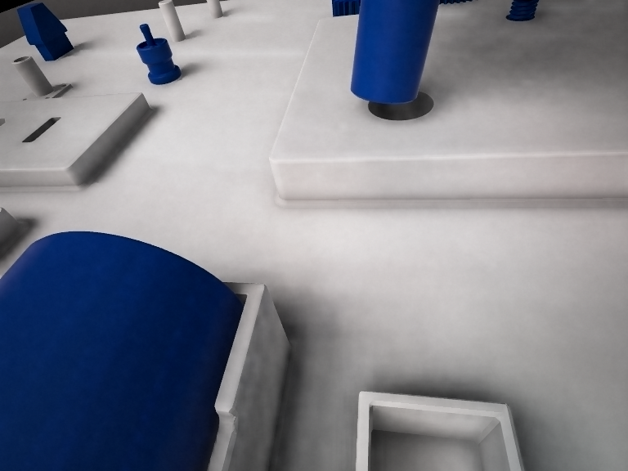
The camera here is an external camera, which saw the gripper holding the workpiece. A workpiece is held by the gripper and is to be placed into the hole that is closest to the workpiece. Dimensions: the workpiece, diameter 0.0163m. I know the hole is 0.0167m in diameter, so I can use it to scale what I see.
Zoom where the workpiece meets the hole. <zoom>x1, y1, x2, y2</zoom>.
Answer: <zoom>280, 0, 510, 230</zoom>
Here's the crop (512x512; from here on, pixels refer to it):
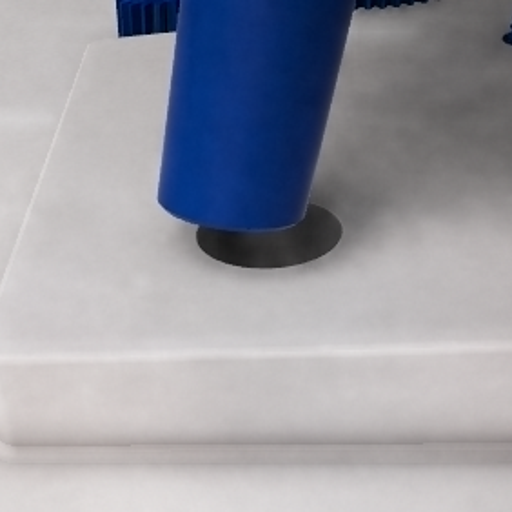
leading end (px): (229, 209)
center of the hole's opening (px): (267, 230)
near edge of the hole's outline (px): (267, 267)
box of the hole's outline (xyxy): [197, 198, 341, 267]
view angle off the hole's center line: 63°
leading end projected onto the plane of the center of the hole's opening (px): (228, 256)
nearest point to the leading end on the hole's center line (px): (270, 183)
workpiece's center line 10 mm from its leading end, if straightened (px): (231, 113)
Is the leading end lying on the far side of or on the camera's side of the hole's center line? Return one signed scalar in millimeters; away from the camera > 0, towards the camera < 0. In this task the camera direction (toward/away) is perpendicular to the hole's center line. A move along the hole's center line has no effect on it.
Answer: -5.8
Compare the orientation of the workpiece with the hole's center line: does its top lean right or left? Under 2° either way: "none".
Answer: right
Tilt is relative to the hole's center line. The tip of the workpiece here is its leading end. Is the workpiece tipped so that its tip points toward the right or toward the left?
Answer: Its tip points toward the left.
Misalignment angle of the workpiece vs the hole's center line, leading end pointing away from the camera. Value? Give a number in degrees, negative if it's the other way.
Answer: -10
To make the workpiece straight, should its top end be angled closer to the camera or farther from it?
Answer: It should be angled closer to the camera.
